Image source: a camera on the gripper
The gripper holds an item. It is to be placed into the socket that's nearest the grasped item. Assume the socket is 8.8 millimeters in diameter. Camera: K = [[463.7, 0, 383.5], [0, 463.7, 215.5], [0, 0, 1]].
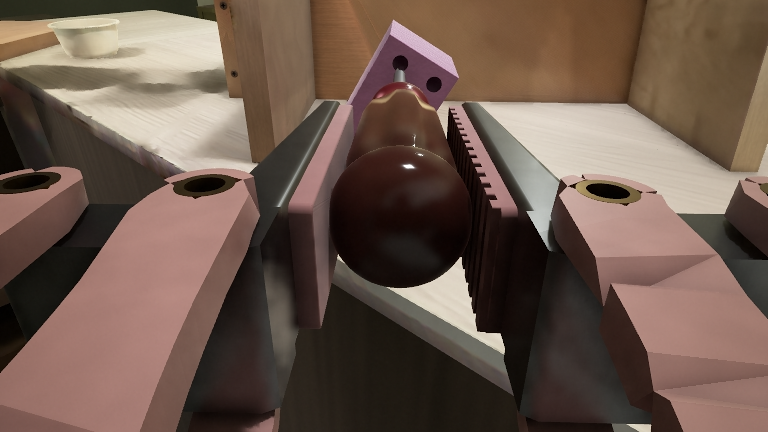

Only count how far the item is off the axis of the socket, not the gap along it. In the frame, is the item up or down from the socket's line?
It's down from the line in the frame.
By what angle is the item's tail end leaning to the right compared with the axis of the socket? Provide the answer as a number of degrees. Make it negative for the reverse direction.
1
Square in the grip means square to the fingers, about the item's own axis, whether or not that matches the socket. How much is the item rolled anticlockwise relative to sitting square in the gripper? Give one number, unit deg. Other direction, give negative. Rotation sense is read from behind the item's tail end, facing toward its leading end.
-22
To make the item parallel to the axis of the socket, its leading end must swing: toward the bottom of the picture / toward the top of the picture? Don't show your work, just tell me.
Up
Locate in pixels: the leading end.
[399, 73]
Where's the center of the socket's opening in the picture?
[400, 63]
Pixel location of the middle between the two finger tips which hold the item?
[399, 147]
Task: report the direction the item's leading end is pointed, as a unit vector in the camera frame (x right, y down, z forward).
[0.03, -0.41, 0.91]
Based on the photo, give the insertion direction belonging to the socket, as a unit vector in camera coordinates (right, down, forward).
[0.05, -0.51, 0.86]
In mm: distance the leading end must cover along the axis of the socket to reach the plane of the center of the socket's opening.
Unclear from nearly end-on: about 0 to 22 mm. A side view would settle it.
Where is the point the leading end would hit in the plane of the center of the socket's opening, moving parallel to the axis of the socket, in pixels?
[399, 67]
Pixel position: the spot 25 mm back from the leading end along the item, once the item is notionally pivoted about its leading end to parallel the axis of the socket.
[398, 85]
